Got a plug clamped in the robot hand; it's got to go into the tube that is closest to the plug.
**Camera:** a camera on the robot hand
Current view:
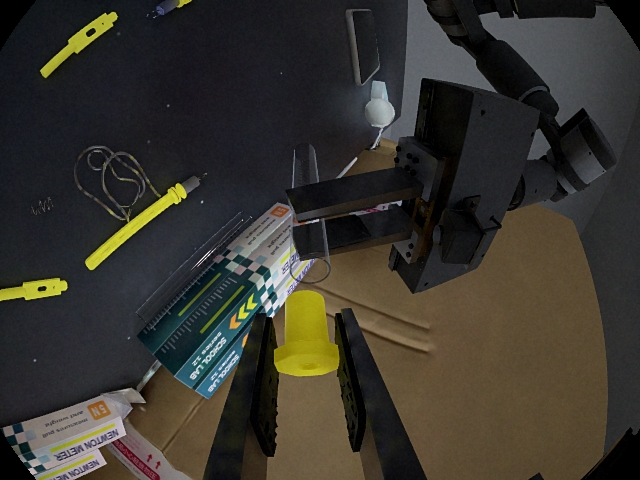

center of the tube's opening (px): (310, 271)
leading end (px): (304, 301)
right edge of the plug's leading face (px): (324, 300)
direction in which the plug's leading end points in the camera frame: [-0.08, -0.68, 0.73]
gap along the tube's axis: 16.4 mm
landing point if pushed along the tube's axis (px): (303, 271)
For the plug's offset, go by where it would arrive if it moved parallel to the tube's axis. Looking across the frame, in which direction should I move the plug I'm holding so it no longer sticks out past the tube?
To the right.
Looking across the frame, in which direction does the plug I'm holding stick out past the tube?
To the left.
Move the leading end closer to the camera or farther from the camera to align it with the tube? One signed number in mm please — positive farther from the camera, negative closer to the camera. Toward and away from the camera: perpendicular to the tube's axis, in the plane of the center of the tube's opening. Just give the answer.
0.0
